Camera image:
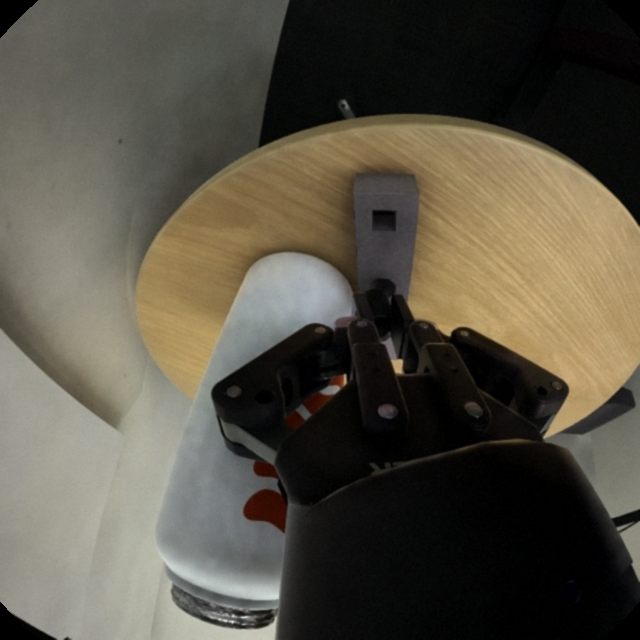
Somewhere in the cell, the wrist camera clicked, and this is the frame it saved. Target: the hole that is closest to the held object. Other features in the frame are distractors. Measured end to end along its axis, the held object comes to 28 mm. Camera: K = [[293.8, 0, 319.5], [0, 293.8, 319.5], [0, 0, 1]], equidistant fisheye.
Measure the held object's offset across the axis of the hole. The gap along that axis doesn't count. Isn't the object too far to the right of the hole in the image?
No
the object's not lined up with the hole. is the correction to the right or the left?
to the right
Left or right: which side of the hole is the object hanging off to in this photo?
left
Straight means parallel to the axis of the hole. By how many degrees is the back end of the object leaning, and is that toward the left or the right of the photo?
7°, toward the right.
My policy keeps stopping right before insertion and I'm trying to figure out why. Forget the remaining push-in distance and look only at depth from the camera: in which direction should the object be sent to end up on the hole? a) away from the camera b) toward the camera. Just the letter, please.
a
